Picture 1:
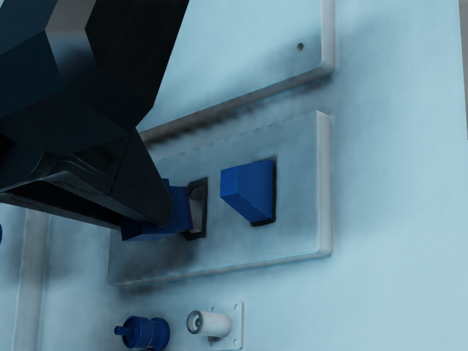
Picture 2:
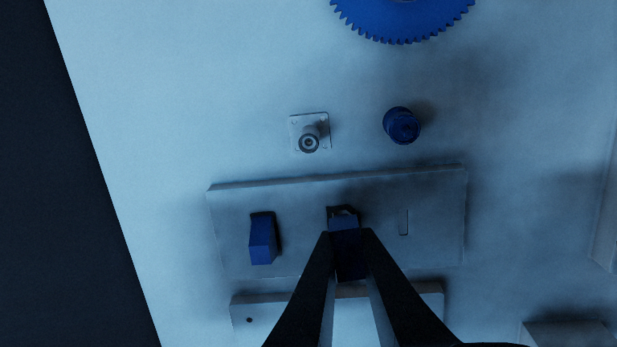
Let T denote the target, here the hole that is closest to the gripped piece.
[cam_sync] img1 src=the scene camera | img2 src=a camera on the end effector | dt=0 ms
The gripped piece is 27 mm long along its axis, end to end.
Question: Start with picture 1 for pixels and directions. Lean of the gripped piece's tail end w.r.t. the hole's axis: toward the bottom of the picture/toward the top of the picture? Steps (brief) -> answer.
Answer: Leading end at (183, 210)
10 mm back along its center line: (163, 209)
If it were straight, that would be at (163, 204)
The difference has a component of 4.6 px toward the bottom of the picture
At about 2.67 px/mm, that's 4.6 / 2.67 = 1.7 mm
Its tail end leans asin(1.7 / 10) = 10° that way, so its leading end points toward the top of the picture
So: down

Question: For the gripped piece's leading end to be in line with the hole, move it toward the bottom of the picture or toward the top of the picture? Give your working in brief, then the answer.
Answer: Leading end at (183, 210), hole at (193, 209)
Gap along the axis ≈ 4.7 mm
Pushed straight in, it lands at (192, 212)
Its miss has a component of 2.7 px toward the bottom of the picture
Scale that way ≈ 2.58 px/mm
Offset = 2.7 / 2.58 = 1.0 mm
So: up

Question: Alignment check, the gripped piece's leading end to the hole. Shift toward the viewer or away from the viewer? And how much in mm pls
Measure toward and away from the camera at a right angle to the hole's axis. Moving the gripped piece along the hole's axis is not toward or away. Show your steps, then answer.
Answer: Picture 1: leading end at (183, 210), hole at (193, 209)
Picture 2: leading end at (345, 231), hole at (344, 227)
Let g be the gap along the axis, d the offset away from picture 1's camera, and s the offset downward in picture 1
s ≈ 1.0 mm
In picture 1 it looks 3.7 mm out along the axis: 0.77 g + 0.64 d = 3.7
In picture 2 it looks 0.4 mm across the axis (right is positive): 0.94 d + 0.33 s = 0.4
Solving: g = 4.7 mm, d = 0.1 mm
So: 0.1 mm toward
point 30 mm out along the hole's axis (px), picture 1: (131, 193)
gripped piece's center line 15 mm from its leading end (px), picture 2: (347, 243)
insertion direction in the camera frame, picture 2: [0.04, -0.37, 0.93]
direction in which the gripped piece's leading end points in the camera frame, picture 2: [0.06, -0.19, 0.98]
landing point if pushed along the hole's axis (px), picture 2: (345, 225)
